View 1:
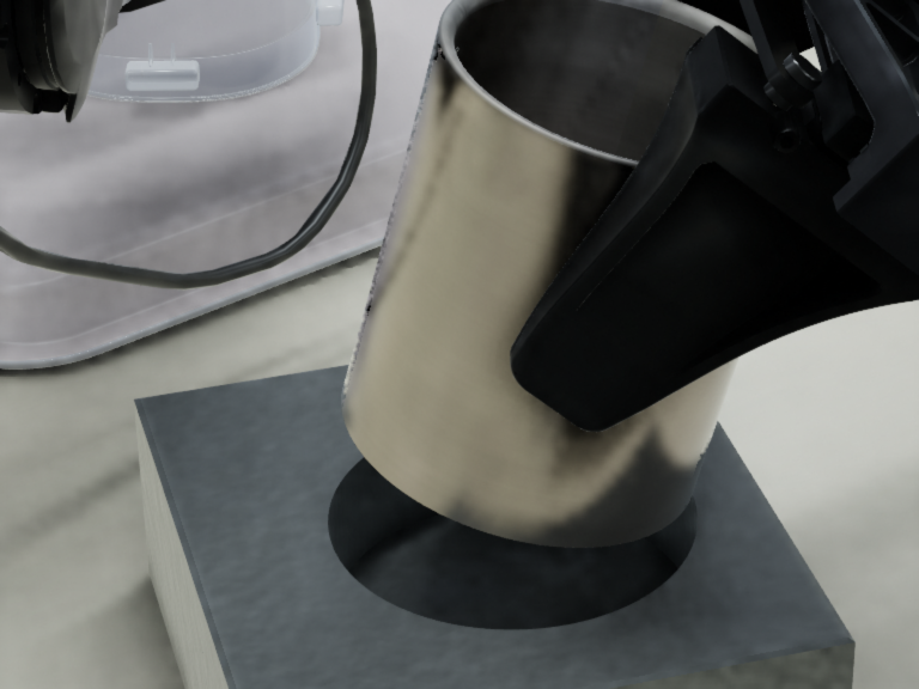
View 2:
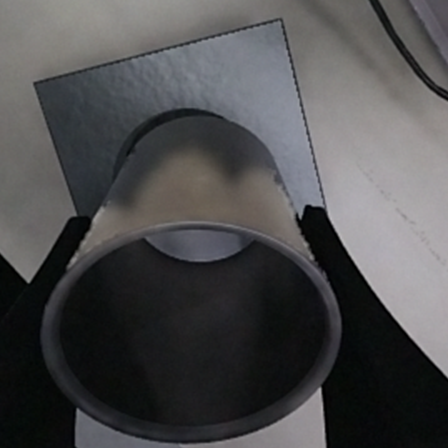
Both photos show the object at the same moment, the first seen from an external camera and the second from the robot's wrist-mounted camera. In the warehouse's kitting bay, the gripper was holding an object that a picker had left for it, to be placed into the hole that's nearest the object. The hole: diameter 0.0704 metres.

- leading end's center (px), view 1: (519, 434)
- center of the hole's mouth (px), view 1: (512, 515)
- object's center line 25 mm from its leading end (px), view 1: (552, 325)
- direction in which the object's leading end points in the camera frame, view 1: [-0.24, 0.82, 0.52]
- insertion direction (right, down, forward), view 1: [0.02, 0.84, 0.54]
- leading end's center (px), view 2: (201, 193)
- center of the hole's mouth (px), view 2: (188, 183)
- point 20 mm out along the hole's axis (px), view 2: (185, 192)
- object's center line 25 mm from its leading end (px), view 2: (200, 224)
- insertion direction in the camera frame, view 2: [-0.06, -0.13, 0.99]
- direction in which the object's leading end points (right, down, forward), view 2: [-0.06, -0.38, 0.92]
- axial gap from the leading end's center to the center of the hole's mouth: 14.3 mm
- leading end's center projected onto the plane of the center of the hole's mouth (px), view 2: (202, 186)
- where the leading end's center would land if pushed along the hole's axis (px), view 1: (519, 495)

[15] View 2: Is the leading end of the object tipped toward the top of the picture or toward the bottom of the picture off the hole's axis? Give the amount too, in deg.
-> up, 15°

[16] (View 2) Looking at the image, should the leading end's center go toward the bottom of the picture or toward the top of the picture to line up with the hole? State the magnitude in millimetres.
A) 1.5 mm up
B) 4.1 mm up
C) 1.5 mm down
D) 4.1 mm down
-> A

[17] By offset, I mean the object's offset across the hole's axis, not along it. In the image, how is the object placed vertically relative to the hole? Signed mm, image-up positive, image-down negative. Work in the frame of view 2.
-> -1.5 mm
